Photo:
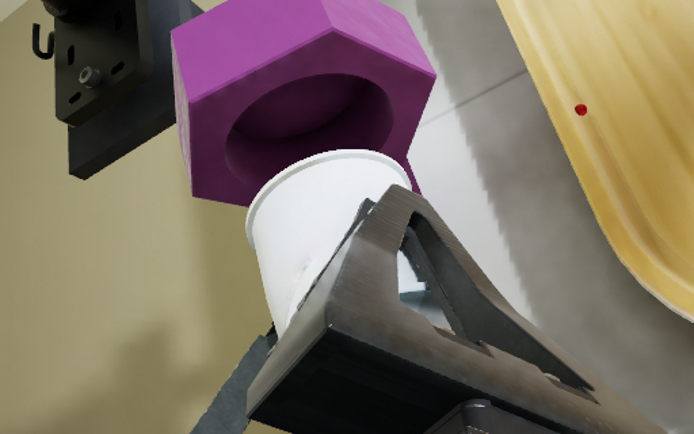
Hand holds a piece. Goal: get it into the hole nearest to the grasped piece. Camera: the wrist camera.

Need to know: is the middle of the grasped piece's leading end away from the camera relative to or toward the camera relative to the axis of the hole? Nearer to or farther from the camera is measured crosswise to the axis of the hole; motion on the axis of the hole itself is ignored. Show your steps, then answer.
Leading end at (329, 212), hole at (311, 139)
Gap along the axis ≈ 22.9 mm
Pushed straight in, it lands at (307, 151)
Its miss has a component of 10.0 px away from the camera
Scale that way ≈ 2.03 px/mm
Offset = 10.0 / 2.03 = 4.9 mm
Final answer: away

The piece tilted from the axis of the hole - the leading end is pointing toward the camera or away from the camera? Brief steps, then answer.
Leading end at (329, 212)
10 mm back along its center line: (339, 238)
If it were straight, that would be at (340, 241)
The difference has a component of 2.3 px toward the camera
At about 1.72 px/mm, that's 2.3 / 1.72 = 1.3 mm
Its rear end leans asin(1.3 / 10) = 7° that way, so its leading end points away from the camera
Final answer: away
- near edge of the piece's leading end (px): (308, 156)
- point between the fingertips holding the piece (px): (344, 270)
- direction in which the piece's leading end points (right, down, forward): [-0.29, -0.73, 0.61]
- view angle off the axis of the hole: 52°
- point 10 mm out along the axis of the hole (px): (321, 165)
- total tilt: 8°
